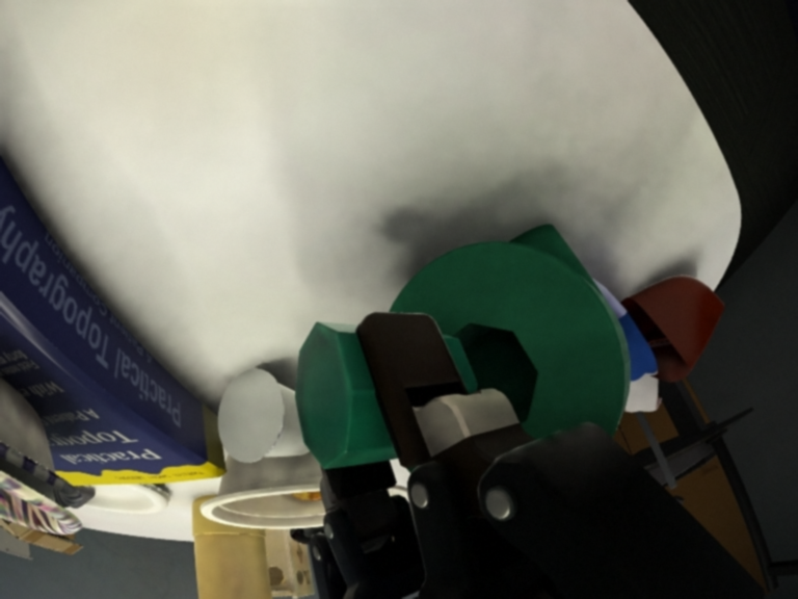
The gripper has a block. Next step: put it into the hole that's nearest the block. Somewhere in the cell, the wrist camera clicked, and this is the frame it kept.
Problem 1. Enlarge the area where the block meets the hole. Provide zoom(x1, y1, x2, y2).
zoom(250, 260, 580, 590)
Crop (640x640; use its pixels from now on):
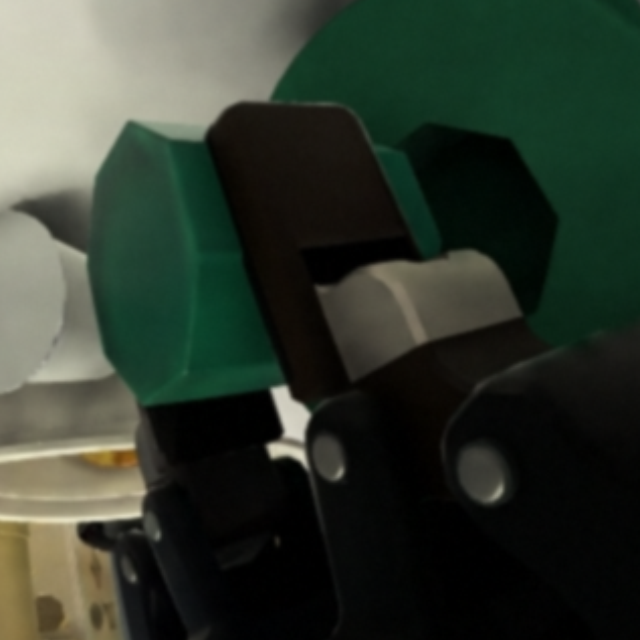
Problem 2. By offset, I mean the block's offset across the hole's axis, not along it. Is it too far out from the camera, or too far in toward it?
Too far out from the camera, 10.1 mm.
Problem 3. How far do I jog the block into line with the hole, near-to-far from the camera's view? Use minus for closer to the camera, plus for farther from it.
-10.1 mm
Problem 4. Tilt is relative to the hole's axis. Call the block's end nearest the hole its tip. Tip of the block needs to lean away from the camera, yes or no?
Yes
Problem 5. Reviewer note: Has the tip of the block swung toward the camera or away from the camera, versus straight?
The tip has swung 17.0° toward the camera.
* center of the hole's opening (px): (445, 237)
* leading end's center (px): (355, 252)
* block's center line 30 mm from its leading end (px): (191, 258)
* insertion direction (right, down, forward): [0.62, 0.10, 0.78]
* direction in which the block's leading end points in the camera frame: [0.83, 0.10, 0.55]
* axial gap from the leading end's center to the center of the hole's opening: 13.1 mm
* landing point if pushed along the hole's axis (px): (395, 244)
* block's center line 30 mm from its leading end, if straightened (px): (232, 272)
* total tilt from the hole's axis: 17.9 deg
